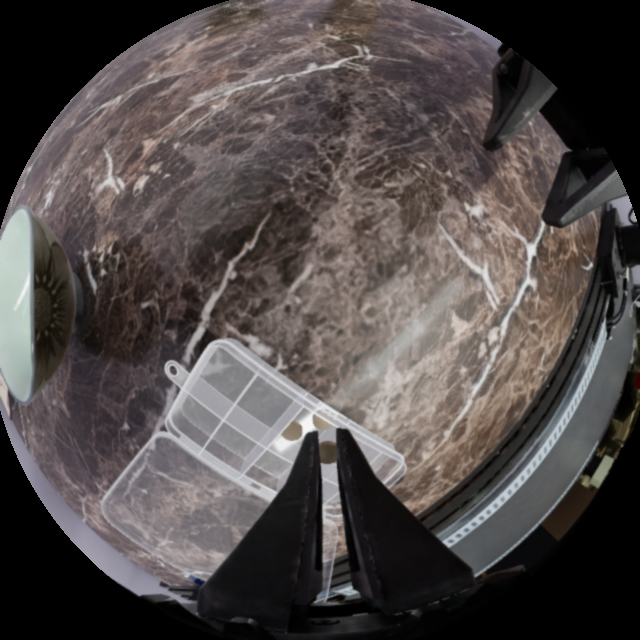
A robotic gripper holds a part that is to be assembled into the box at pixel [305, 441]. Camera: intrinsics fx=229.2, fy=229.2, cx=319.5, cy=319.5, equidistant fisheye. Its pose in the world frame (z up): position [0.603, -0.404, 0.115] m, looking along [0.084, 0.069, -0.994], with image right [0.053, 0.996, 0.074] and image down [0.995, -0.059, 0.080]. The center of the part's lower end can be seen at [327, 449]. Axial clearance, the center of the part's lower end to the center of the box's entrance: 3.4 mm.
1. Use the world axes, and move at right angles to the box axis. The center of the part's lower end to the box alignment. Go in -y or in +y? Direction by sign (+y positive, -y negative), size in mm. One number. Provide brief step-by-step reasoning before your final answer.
Move right ≈ -9.9 mm, along [-0.02, 1.00, 0.00]
Move away from the camera ≈ -3.4 mm, along [1.00, 0.02, 0.00]
y: -9.9 × 1.0 + -3.4 × 0.02 = -10.0 mm
Answer: -10.0
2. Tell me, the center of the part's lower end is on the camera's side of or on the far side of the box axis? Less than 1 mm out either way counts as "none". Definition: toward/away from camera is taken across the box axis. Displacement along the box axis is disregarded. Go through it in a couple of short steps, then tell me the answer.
Leading end at [327, 449], box at [305, 441]
Gap along the axis ≈ 3.4 mm
Pushed straight in, it lands at [326, 445]
Its miss has a component of 5.5 px away from the camera
Scale that way ≈ 1.61 px/mm
Offset = 5.5 / 1.61 = 3.4 mm
Answer: far side
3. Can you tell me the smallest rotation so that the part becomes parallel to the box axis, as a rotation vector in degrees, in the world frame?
[-4, 2, 0]
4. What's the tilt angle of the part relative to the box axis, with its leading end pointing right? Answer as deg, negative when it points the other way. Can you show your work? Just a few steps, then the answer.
Leading end at [327, 449]
10 mm back along its center line: [328, 461]
If it were straight, that would be at [330, 462]
The difference has a component of 1.5 px left
At about 2.31 px/mm, that's 1.5 / 2.31 = 0.6 mm
Its rear end leans asin(0.6 / 10) = 3° that way, so its leading end points right
Answer: 3
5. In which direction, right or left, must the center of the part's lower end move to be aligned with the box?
left
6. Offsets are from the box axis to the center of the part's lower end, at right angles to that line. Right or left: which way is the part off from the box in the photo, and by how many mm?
Right, 9.9 mm
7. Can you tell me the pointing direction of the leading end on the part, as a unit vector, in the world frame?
[0.03, 0.07, -1.00]
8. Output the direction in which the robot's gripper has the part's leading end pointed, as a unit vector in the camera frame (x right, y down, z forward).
[-0.01, -0.05, 1.00]
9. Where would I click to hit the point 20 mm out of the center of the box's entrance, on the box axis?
[306, 468]
